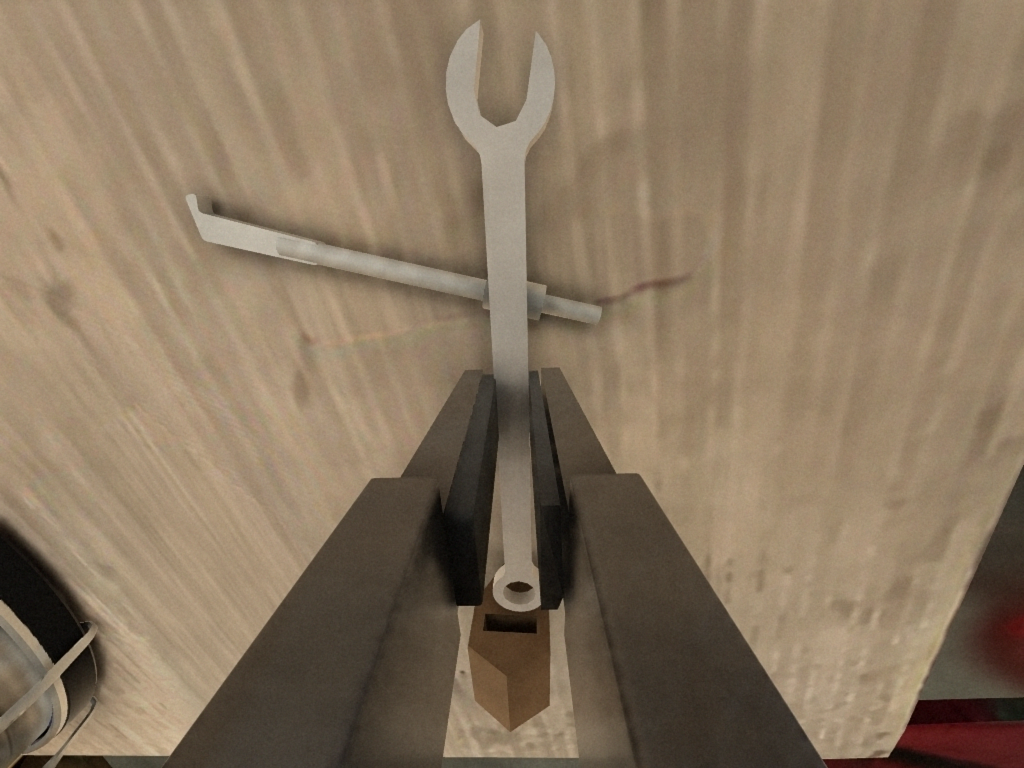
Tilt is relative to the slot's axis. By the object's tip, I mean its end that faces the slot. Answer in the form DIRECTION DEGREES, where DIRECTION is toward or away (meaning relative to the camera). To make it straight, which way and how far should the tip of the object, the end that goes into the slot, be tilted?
away 2
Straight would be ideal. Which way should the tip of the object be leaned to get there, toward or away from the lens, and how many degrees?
Away from the lens, 2°
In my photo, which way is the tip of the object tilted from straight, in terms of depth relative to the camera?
Toward the camera
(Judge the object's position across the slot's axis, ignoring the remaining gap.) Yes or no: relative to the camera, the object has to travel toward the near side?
No
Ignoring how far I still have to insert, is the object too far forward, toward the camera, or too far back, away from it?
It's too far forward.
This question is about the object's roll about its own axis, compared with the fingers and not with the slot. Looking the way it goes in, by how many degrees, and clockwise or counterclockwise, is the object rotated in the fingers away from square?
It's rotated 2° clockwise away from square.
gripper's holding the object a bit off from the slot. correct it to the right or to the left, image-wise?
to the left
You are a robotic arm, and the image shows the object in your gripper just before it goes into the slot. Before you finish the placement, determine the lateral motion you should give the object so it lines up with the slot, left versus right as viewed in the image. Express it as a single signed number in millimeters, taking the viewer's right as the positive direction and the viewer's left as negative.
-3 mm
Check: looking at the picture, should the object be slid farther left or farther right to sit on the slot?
Farther left
